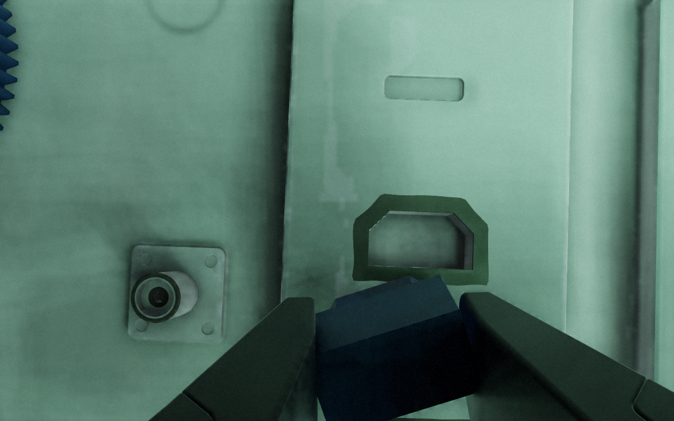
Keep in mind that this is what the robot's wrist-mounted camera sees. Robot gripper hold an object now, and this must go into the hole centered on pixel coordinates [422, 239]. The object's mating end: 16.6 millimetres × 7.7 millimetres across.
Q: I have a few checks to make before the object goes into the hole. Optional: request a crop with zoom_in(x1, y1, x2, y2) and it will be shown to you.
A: zoom_in(150, 71, 500, 421)
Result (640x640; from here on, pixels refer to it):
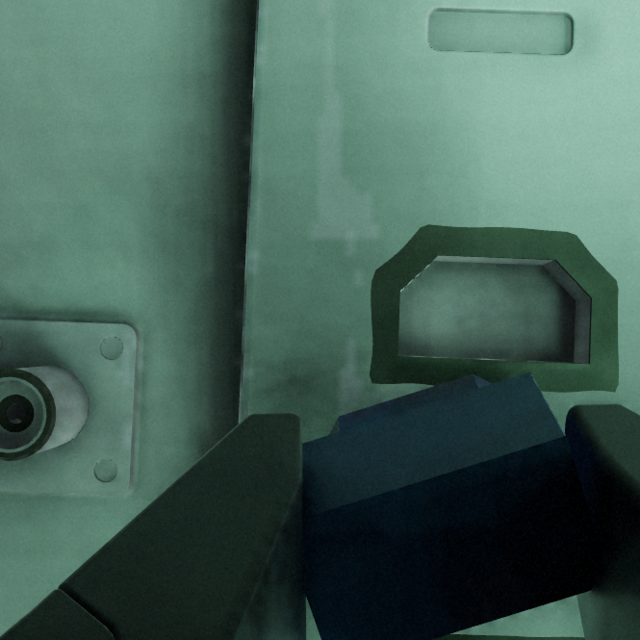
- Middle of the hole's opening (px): [497, 308]
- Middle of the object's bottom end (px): [418, 434]
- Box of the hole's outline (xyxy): [400, 256, 591, 362]
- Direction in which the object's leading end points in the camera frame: [-0.02, -0.20, 0.98]
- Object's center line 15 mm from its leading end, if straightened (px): [423, 447]
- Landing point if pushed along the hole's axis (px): [415, 427]
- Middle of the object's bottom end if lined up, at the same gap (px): [506, 306]

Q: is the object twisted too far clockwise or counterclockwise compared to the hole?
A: counterclockwise

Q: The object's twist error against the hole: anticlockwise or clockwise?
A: The twist error is anticlockwise.

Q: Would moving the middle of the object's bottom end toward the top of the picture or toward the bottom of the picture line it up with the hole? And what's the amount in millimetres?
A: 11 mm up

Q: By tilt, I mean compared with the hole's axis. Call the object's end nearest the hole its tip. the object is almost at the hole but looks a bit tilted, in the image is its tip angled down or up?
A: its tip is angled up.

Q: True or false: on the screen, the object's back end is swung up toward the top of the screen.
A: False
